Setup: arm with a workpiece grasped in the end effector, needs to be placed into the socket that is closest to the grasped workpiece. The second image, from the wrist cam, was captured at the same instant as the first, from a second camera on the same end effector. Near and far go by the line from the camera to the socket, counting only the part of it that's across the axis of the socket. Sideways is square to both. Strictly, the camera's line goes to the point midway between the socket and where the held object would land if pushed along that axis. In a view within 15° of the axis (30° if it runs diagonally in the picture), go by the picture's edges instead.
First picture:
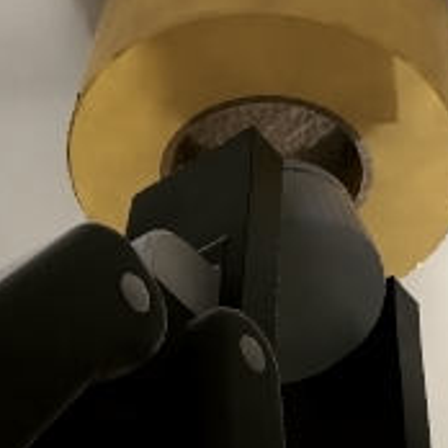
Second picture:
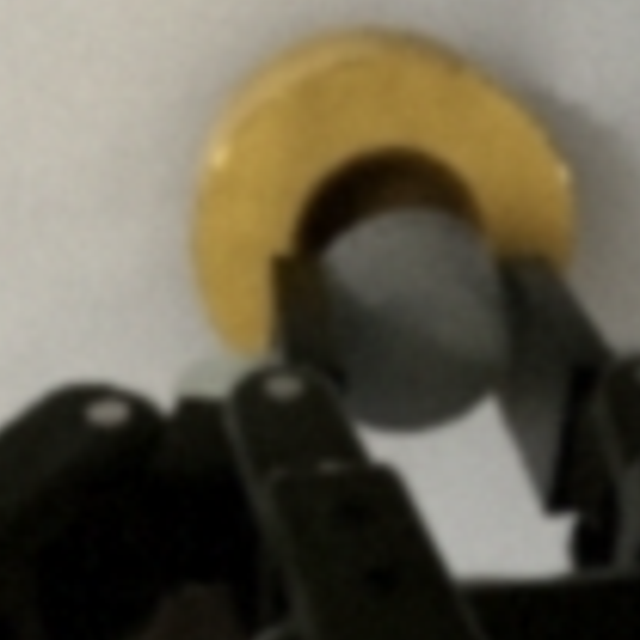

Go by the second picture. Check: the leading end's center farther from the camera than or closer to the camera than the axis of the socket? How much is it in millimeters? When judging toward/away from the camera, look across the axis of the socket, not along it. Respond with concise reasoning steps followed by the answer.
The second picture: leading end at [403, 288], socket at [387, 247]
The first picture: leading end at [261, 243], socket at [265, 176]
Let g be the gap along the axis, d the offset away from the second picture's camera, and s the offset to the right in the second picture
s ≈ 0.1 mm
In the second picture it looks 6.6 mm out along the axis: 0.36 g + 0.93 d = 6.6
In the first picture it looks 9.8 mm out along the axis: 0.66 g - 0.68 d - 0.33 s = 9.8
Solving: g = 15.9 mm, d = 1.0 mm
Final answer: farther, 1.0 mm

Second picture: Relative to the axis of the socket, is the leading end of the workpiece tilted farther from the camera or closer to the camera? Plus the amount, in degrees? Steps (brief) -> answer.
If it were straight, the workpiece would be seen about 23° from end-on
It's seen about 41° from end-on
Its back end leans 41 - 23 = 18° farther from the camera, so its leading end points closer to the camera
Final answer: closer, 18°

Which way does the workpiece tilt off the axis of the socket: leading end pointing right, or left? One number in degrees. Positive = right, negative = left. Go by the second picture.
7
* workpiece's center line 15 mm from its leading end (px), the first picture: [282, 301]
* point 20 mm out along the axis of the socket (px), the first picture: [256, 267]
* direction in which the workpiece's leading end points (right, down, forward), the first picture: [-0.20, -0.45, 0.87]
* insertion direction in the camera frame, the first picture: [0.06, -0.63, 0.77]
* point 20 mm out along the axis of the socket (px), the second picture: [404, 292]
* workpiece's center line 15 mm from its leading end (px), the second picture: [415, 357]
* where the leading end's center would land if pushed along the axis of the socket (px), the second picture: [390, 252]
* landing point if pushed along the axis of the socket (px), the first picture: [268, 171]
